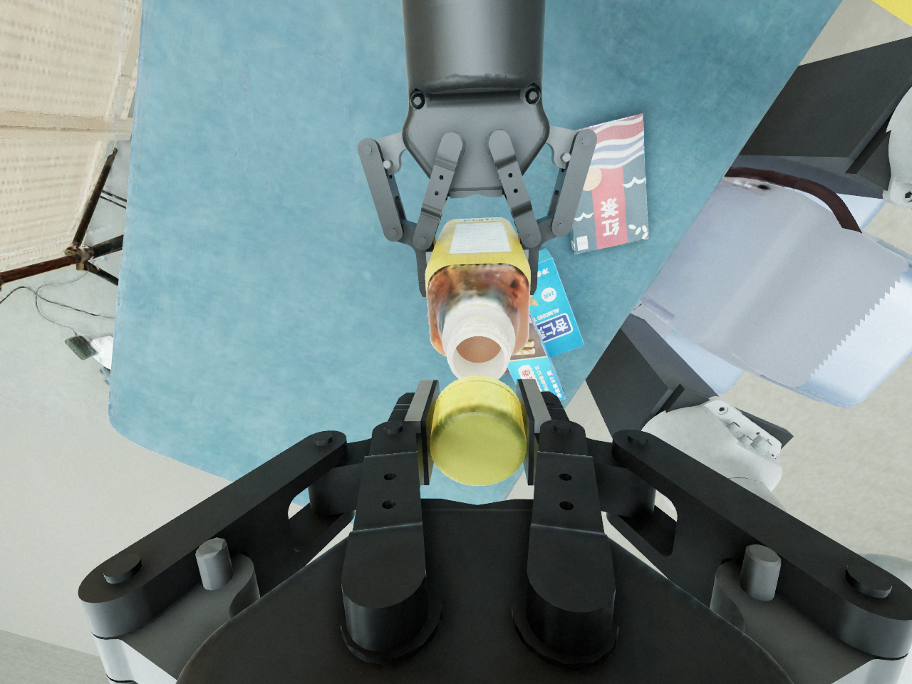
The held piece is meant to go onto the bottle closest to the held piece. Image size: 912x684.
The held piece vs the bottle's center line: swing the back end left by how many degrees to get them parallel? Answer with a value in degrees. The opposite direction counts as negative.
0
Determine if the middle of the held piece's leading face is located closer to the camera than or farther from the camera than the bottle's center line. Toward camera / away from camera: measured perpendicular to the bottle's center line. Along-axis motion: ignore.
Farther
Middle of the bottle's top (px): (478, 359)
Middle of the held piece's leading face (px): (477, 412)
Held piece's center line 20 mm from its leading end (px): (477, 448)
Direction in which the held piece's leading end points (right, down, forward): [0.04, -0.42, 0.90]
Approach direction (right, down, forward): [0.05, -0.42, 0.91]
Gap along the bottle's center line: 2.88 cm
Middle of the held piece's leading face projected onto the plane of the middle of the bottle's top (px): (477, 372)
